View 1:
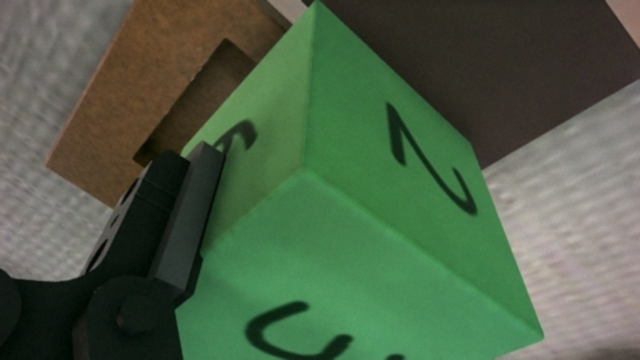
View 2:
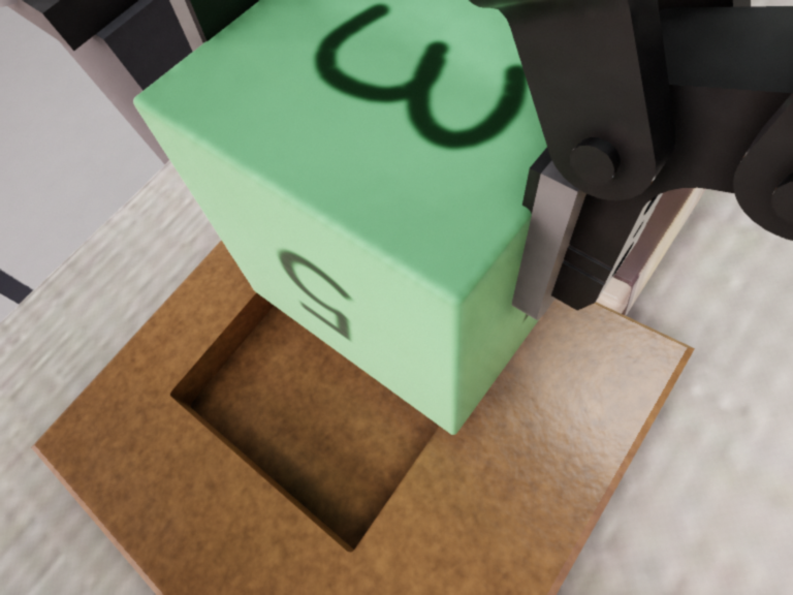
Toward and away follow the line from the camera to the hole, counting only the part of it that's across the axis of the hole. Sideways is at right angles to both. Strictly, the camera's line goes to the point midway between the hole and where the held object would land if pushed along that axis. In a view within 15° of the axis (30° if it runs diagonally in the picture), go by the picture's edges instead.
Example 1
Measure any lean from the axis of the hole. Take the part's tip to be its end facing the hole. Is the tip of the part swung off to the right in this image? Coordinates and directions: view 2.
No.
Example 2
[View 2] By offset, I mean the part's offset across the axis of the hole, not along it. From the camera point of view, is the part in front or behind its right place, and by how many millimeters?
Behind, 6.5 mm
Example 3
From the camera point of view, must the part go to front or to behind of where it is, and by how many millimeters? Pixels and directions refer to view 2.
To front, 6.5 mm
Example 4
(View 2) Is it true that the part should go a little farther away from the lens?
No
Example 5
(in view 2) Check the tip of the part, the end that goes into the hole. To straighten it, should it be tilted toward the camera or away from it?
Toward the camera
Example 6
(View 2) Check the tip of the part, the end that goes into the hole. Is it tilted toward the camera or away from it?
Away from it
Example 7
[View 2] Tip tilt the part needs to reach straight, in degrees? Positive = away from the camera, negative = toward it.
-4°
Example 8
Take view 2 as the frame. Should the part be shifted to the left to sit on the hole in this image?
Yes
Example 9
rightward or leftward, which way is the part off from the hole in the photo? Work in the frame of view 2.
rightward
